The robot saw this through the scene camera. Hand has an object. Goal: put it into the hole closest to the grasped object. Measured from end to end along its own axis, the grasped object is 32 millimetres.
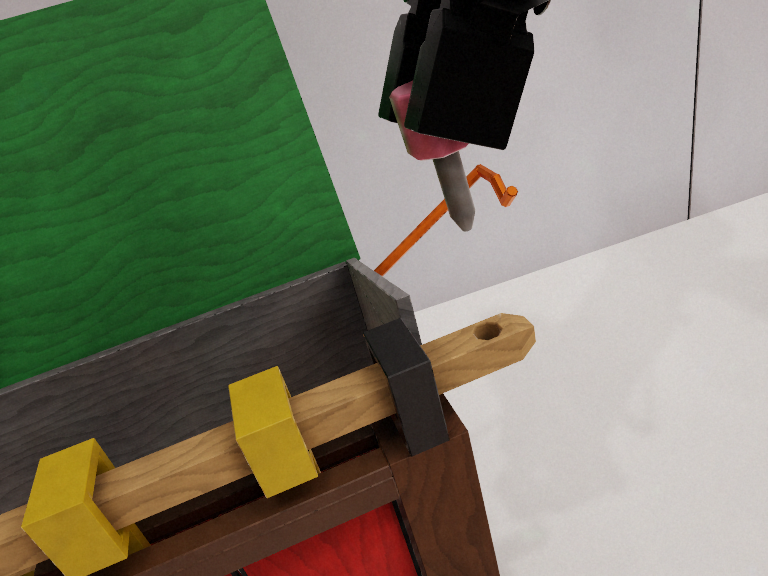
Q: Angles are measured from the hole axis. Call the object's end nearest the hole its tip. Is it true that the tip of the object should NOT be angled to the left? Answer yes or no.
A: no
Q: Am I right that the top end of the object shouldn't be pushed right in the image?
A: No
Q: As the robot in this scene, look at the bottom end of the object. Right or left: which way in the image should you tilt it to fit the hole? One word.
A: left
